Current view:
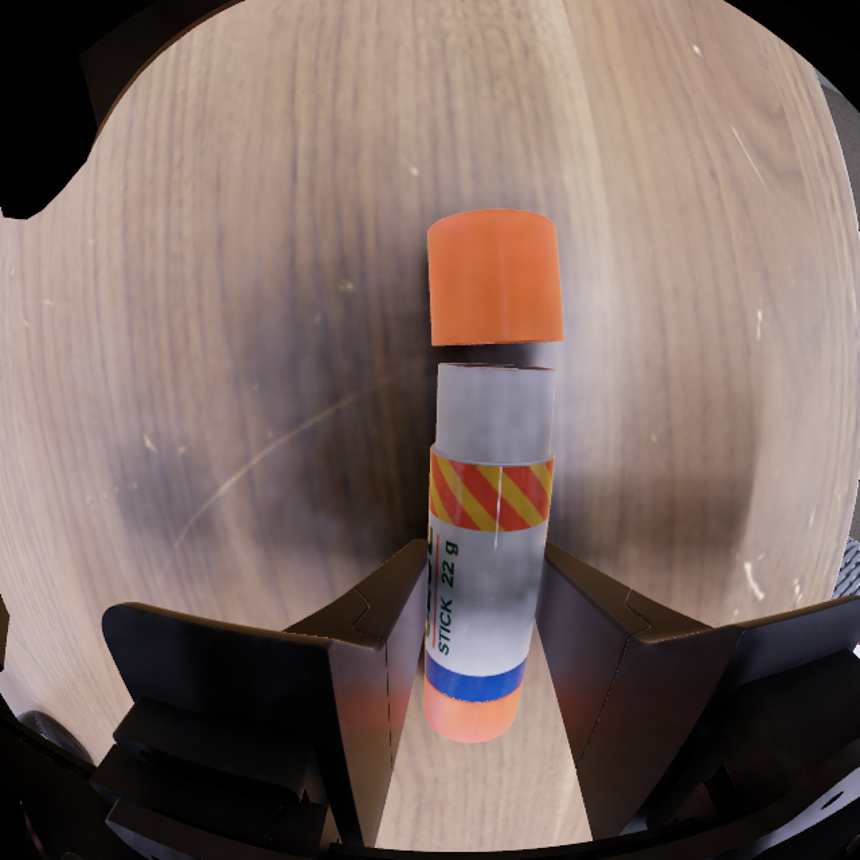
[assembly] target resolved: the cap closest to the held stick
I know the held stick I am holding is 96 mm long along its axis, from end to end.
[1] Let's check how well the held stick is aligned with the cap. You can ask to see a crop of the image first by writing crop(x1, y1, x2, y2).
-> crop(220, 230, 660, 670)
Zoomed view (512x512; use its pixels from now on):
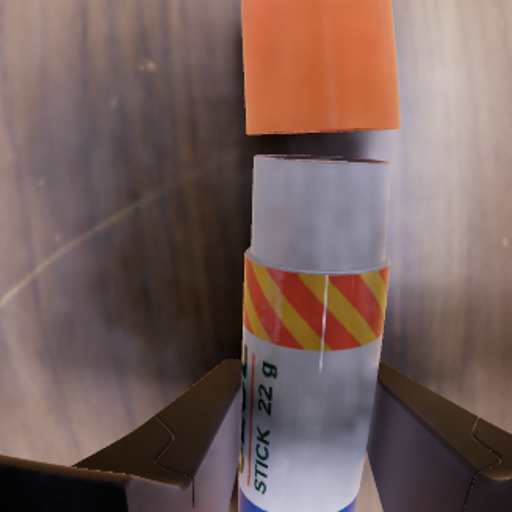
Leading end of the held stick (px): (322, 158)
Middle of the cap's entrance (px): (323, 131)
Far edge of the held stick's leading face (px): (322, 155)
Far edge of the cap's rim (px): (323, 132)
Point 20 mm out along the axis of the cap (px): (327, 241)
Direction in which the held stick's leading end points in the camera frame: [0.03, -0.98, -0.19]
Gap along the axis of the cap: 5 mm
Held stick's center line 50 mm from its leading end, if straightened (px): (325, 408)
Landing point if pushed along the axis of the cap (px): (321, 131)
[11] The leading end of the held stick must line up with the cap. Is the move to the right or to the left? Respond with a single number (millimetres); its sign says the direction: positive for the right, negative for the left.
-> 0
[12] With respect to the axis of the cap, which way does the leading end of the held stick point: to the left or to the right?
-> Right
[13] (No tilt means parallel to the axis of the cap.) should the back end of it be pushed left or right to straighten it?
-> right
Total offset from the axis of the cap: 0 mm
